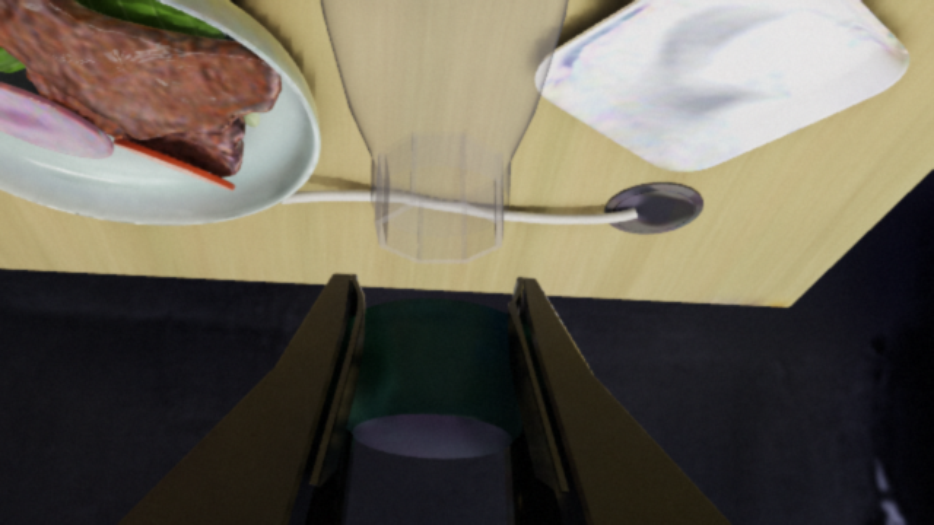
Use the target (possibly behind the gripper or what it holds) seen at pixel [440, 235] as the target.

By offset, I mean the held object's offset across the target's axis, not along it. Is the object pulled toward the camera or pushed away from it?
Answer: pushed
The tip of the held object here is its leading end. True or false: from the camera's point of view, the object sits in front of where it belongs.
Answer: False
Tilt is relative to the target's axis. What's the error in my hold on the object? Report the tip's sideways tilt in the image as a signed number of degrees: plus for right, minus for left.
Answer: 2.0°
